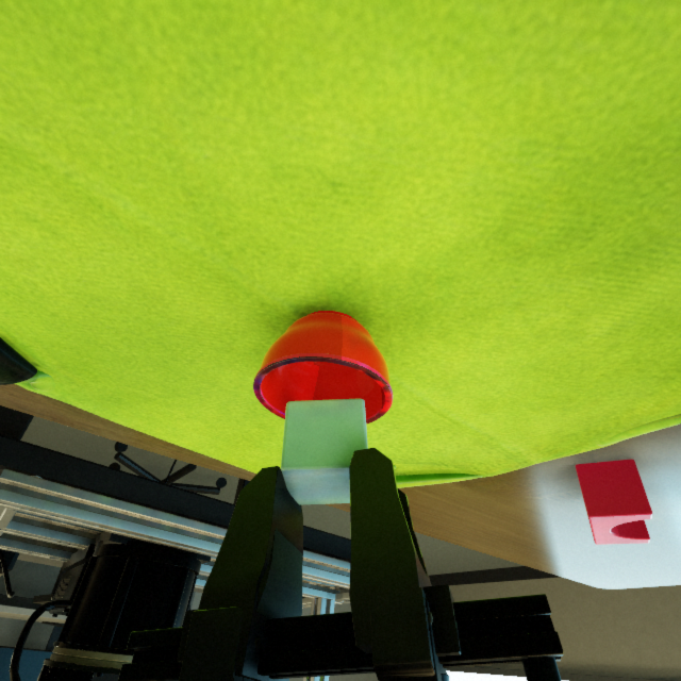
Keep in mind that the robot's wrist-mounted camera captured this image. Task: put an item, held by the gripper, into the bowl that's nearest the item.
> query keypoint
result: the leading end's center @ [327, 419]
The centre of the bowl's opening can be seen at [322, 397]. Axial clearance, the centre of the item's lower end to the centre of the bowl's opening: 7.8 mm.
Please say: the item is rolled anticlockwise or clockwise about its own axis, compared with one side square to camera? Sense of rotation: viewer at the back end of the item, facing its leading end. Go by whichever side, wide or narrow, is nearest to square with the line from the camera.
anticlockwise

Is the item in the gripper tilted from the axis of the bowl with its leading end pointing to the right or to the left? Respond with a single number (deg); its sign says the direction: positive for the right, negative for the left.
-5

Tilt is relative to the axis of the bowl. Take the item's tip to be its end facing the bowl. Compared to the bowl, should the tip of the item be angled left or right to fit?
Right.

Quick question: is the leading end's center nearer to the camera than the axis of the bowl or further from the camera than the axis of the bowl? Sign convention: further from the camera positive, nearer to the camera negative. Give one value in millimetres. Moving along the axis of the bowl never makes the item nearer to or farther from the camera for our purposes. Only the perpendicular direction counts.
0

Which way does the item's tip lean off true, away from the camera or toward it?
Away

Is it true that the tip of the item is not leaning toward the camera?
Yes

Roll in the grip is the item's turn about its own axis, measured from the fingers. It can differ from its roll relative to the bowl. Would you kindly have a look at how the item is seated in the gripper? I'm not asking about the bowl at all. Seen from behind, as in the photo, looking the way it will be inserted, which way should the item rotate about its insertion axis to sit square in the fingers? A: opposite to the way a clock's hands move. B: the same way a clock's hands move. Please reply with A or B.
A

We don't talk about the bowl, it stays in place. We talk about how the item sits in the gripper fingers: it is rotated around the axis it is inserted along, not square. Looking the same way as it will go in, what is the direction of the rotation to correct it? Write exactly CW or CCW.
CCW
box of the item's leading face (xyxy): [286, 397, 364, 439]
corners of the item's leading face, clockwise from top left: [286, 400], [364, 397], [364, 437], [294, 439]
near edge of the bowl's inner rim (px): [326, 362]
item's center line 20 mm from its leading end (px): [327, 476]
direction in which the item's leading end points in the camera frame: [-0.02, -0.72, 0.69]
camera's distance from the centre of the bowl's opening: 14.8 cm
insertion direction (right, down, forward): [0.08, -0.79, 0.61]
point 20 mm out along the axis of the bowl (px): [315, 453]
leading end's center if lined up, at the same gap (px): [320, 418]
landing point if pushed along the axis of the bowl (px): [329, 398]
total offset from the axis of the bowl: 2 mm
